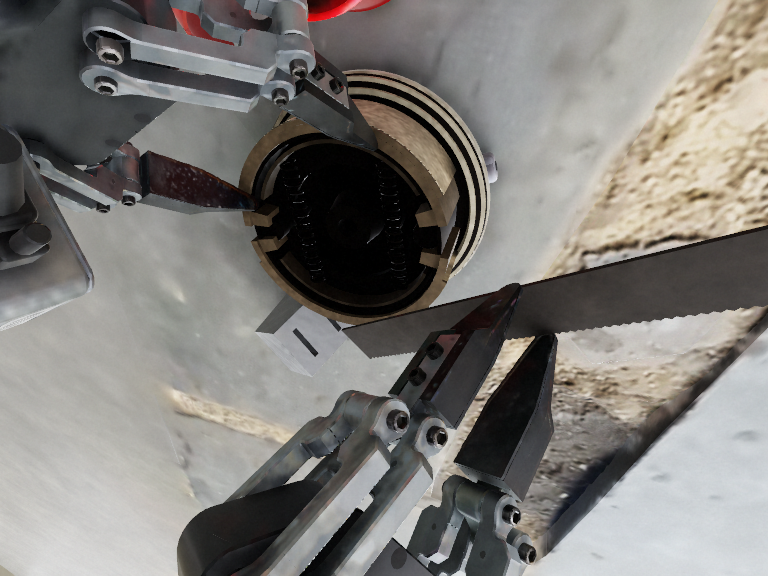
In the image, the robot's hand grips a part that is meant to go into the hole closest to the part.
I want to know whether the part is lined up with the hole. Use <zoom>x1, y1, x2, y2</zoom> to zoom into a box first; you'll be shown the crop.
<zoom>170, 170, 490, 490</zoom>
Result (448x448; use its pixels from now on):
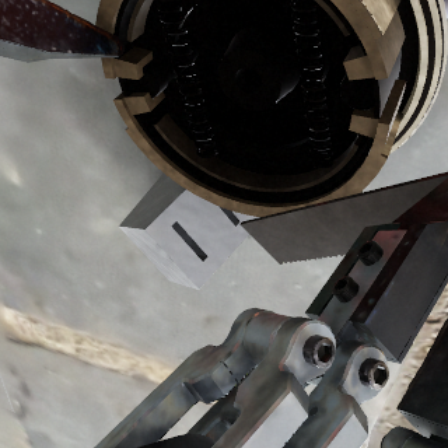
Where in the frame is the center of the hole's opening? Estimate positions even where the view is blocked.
[190, 241]
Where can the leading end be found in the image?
[261, 243]
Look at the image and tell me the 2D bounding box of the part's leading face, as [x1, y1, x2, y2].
[239, 221, 281, 264]
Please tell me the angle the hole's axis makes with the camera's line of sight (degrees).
24 degrees
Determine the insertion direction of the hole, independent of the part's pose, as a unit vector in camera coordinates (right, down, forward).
[-0.57, 0.05, 0.82]
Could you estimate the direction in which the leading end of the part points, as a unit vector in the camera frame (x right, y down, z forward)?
[-0.63, 0.21, 0.75]
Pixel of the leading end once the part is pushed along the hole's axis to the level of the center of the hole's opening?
[177, 233]
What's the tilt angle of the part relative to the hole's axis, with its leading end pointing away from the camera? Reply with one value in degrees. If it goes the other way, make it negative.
-4
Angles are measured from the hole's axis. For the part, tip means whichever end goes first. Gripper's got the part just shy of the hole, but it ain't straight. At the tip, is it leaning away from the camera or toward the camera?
Toward
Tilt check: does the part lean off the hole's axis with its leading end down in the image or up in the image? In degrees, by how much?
down, 10 degrees
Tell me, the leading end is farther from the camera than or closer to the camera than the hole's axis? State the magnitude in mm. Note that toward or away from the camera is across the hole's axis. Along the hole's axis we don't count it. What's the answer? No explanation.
closer, 8.2 mm
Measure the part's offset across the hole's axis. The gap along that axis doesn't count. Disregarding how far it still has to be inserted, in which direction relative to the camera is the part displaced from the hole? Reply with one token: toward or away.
toward
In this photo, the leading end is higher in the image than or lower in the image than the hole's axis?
higher
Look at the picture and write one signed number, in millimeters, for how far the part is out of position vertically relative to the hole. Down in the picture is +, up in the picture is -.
-3.6 mm
